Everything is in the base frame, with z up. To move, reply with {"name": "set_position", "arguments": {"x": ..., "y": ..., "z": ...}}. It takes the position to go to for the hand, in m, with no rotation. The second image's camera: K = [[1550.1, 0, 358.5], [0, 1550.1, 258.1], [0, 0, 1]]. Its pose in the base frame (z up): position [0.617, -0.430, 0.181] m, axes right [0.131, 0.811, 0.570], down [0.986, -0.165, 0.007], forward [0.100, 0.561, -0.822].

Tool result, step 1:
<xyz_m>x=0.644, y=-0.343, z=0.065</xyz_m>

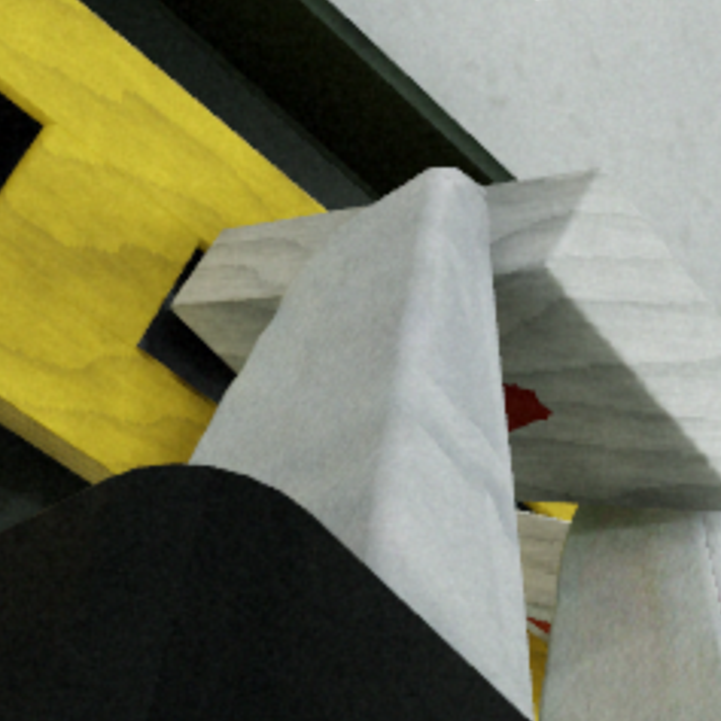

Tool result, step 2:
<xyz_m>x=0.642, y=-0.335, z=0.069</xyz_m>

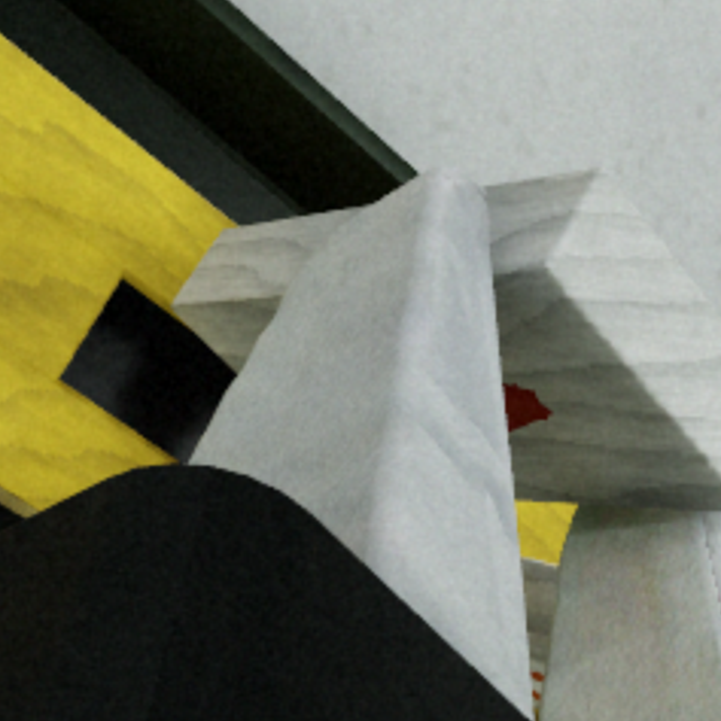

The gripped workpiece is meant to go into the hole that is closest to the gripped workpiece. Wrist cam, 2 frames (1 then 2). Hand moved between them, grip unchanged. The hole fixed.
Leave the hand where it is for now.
{"name": "set_position", "arguments": {"x": 0.642, "y": -0.335, "z": 0.069}}
